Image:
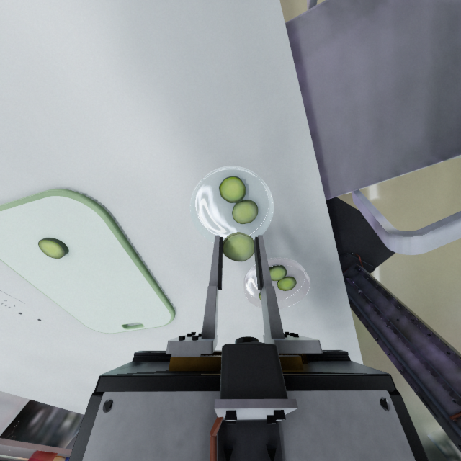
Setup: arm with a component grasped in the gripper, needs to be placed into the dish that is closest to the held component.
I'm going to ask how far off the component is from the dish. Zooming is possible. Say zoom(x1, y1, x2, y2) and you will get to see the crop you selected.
zoom(150, 130, 330, 310)
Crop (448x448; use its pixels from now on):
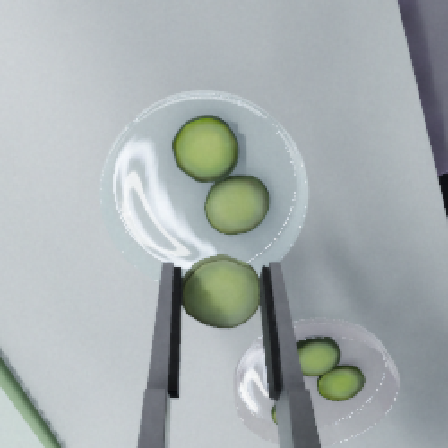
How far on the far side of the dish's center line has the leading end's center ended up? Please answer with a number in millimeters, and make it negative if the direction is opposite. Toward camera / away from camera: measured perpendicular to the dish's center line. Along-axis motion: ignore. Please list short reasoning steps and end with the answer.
Leading end at [219, 289], dish at [203, 206]
Gap along the axis ≈ 37.2 mm
Pushed straight in, it lands at [216, 246]
Its miss has a component of 40.2 px away from the camera
Scale that way ≈ 1.88 px/mm
Offset = 40.2 / 1.88 = 21.4 mm
=> 21.4
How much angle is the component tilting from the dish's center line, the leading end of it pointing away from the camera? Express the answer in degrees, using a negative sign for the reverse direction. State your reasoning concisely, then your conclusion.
If it were straight, the component would be seen about 34° from end-on
It's seen about 24° from end-on
Its back end leans 34 - 24 = 10° towards the camera, so its leading end points away from the camera
=> 10
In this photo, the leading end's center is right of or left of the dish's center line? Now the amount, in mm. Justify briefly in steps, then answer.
Leading end at [219, 289], dish at [203, 206]
Gap along the axis ≈ 37.2 mm
Pushed straight in, it lands at [216, 246]
Its miss has a component of 11.1 px right
Scale that way ≈ 2.07 px/mm
Offset = 11.1 / 2.07 = 5.4 mm
=> 5.4 mm right
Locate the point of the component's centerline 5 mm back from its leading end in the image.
[220, 294]
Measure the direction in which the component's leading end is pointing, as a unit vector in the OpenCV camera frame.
[-0.01, -0.31, 0.95]
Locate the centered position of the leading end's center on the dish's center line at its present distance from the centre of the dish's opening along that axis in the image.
[203, 242]
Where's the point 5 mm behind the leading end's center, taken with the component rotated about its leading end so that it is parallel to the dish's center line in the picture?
[219, 296]
